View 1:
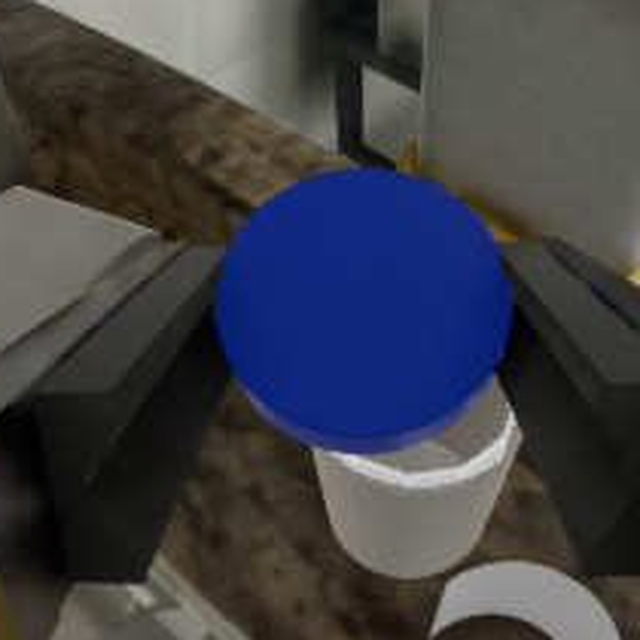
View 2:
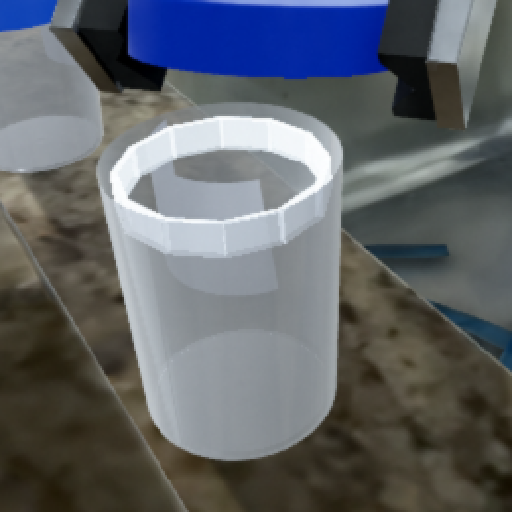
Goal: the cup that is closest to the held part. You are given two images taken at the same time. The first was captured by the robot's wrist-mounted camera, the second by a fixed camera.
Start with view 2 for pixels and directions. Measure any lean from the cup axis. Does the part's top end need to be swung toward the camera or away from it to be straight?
The top end needs to be swung toward the camera.
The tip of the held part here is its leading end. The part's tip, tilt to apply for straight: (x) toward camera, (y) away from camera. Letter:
y
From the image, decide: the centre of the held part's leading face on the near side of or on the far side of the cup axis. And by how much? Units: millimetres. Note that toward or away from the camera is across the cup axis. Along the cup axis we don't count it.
3 mm to the near side
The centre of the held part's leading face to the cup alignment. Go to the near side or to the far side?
far side
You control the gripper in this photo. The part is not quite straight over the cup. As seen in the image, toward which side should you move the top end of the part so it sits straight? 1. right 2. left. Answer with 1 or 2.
2
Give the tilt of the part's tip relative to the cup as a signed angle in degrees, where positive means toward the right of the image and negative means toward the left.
-5.7°
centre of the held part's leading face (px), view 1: (363, 317)
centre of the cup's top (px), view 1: (417, 385)
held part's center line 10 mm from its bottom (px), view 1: (363, 291)
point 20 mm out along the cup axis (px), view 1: (422, 319)
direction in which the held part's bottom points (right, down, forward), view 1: [-0.03, 0.26, 0.97]
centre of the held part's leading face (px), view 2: (266, 54)
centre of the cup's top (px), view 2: (221, 164)
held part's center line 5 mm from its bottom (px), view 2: (267, 24)
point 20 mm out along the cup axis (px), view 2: (211, 62)
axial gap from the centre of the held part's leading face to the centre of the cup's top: 22 mm
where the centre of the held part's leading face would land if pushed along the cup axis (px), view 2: (274, 168)
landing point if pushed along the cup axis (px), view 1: (365, 390)
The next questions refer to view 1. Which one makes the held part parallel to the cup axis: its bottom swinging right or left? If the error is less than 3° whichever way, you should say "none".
none
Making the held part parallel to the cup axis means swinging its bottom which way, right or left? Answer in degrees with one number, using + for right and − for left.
+0.8
